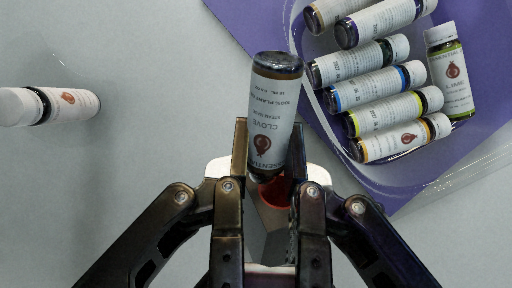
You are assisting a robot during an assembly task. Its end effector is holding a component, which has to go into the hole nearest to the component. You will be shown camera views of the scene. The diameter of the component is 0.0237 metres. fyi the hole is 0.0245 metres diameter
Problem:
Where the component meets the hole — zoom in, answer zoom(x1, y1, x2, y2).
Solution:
zoom(160, 10, 400, 250)
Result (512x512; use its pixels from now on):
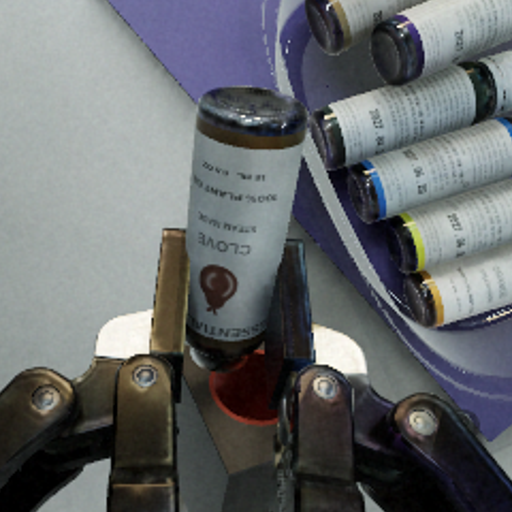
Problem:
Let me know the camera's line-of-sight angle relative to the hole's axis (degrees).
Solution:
37
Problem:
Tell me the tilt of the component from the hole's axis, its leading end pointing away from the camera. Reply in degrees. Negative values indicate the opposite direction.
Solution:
-9
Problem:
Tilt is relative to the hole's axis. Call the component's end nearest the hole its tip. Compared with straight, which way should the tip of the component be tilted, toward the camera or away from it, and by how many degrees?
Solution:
Away from the camera, 9°
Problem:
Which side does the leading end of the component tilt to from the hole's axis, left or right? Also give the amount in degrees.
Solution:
1° right
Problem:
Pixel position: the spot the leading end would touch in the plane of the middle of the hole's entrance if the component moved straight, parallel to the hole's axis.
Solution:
(214,382)
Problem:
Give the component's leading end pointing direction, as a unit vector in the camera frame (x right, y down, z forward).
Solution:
[-0.09, 0.82, 0.57]
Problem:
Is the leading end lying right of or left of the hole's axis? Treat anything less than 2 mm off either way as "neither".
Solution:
Left
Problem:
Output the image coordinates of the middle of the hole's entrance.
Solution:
(255,385)
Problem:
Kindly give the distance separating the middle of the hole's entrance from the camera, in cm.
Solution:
17.5 cm
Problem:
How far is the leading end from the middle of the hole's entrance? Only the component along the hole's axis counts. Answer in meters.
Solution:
0.014 m
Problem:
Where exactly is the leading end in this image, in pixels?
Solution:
(219,352)
